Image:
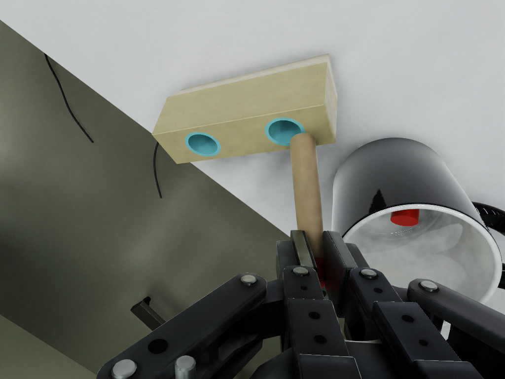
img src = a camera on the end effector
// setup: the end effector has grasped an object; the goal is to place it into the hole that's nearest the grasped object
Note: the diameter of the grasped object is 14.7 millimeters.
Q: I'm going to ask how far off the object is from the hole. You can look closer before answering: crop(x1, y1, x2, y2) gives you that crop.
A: crop(260, 100, 380, 220)
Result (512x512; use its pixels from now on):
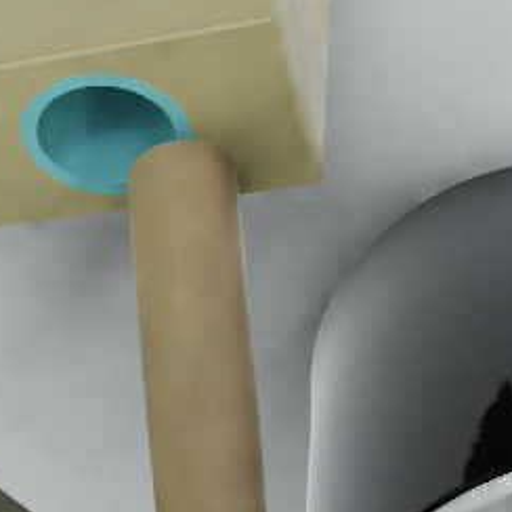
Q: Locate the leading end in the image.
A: (181, 177)
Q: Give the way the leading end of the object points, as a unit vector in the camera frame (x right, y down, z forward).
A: [0.01, -0.82, 0.57]
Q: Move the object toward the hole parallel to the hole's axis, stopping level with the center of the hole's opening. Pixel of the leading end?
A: (182, 167)
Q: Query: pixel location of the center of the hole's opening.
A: (105, 136)
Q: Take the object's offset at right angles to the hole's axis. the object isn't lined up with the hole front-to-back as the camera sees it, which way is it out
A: back, away from the camera
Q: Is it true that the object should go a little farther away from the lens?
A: No
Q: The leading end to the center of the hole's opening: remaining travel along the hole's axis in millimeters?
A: 2 mm
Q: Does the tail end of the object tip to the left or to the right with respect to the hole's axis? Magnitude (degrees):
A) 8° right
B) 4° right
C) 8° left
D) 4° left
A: A
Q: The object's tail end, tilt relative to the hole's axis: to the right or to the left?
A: right
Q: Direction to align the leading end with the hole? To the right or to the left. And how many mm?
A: 11 mm left
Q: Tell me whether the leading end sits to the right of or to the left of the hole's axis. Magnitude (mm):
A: 11 mm right
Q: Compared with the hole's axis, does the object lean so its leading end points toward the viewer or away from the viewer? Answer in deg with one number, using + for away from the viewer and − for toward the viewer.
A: 1
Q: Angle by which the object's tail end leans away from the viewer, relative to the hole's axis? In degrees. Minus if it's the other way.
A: -1
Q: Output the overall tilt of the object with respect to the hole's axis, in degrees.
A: 8
